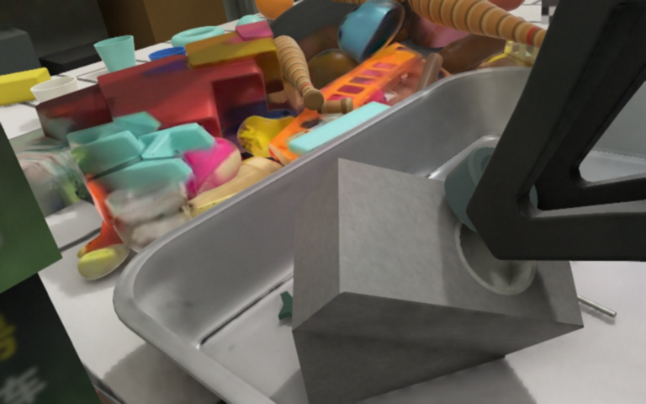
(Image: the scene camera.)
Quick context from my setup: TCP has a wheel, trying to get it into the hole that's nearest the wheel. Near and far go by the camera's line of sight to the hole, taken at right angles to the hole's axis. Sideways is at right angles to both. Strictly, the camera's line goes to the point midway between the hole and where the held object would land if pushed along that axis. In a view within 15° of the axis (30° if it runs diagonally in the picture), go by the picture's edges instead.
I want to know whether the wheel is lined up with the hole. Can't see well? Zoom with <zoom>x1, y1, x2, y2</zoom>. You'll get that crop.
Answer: <zoom>340, 40, 620, 320</zoom>
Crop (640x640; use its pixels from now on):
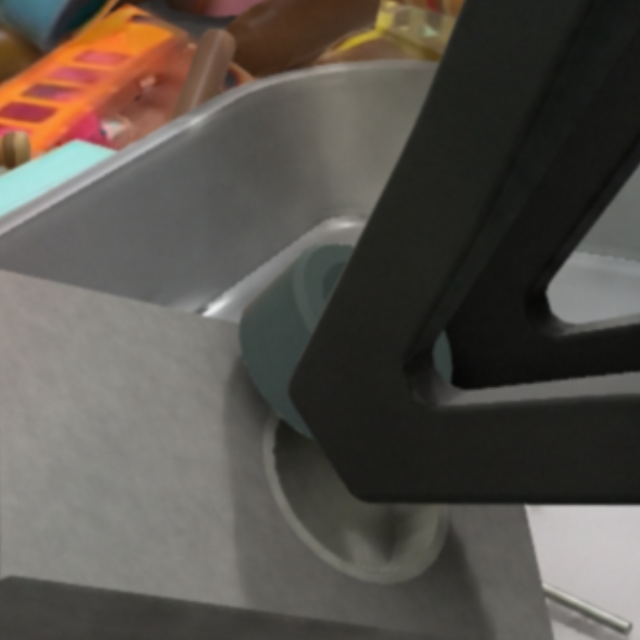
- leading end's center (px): (312, 372)
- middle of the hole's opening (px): (357, 476)
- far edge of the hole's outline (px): (412, 437)
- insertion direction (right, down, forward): [-0.37, 0.44, 0.82]
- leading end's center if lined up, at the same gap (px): (373, 467)
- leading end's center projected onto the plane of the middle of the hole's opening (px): (298, 383)
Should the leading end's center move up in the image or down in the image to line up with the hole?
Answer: down
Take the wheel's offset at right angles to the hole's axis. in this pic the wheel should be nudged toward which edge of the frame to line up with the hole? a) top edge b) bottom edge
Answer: b
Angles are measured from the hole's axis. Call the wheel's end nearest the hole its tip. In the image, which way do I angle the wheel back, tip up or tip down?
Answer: Tip up
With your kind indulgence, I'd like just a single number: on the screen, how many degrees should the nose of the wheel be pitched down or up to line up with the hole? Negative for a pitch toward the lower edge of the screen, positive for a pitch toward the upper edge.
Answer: +3°
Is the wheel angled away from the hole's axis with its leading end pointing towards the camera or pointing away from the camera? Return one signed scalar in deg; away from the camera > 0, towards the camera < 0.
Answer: -8
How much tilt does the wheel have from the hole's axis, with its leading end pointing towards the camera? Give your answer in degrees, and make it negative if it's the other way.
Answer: 8
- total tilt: 9°
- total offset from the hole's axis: 12.3 mm
